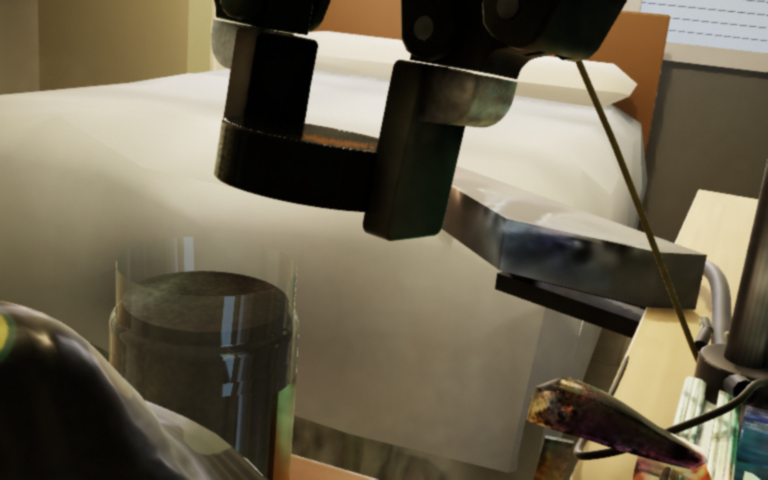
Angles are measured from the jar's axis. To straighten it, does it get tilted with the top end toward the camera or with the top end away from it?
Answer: Top toward
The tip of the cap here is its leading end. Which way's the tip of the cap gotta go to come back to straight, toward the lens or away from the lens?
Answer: Away
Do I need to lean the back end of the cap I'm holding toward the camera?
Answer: Yes.
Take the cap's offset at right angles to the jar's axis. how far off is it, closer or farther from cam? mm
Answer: farther, 11 mm
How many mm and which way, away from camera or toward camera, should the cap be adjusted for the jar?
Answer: 11 mm toward the camera.
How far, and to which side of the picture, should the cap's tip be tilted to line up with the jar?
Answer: 6° to the right
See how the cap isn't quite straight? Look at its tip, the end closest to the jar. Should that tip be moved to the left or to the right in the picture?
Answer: Right
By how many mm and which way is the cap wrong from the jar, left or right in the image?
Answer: 22 mm right
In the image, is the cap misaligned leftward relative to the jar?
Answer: No
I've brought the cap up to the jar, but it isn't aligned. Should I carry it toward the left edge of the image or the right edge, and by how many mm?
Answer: The left edge, 22 mm
